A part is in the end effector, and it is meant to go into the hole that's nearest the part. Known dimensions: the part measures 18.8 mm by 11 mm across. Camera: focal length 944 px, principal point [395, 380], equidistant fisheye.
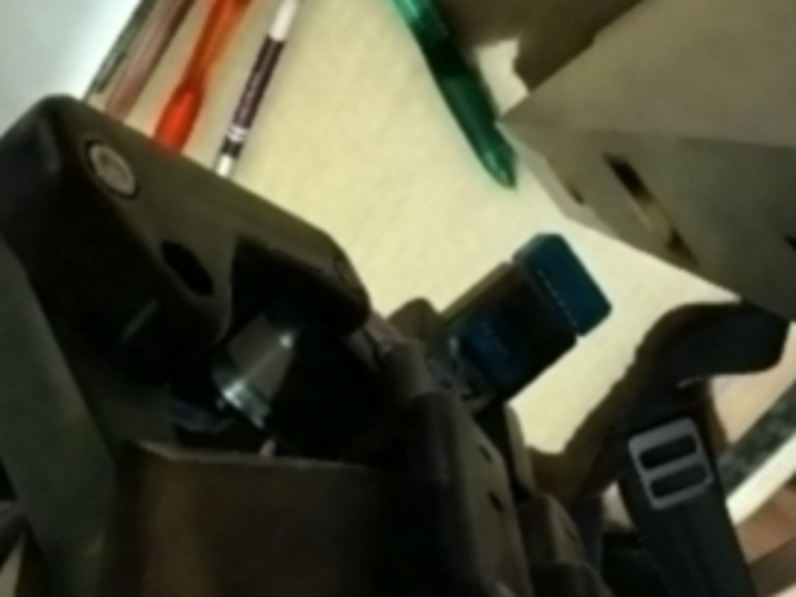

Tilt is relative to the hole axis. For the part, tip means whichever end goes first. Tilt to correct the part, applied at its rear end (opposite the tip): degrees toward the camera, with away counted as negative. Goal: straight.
-9°
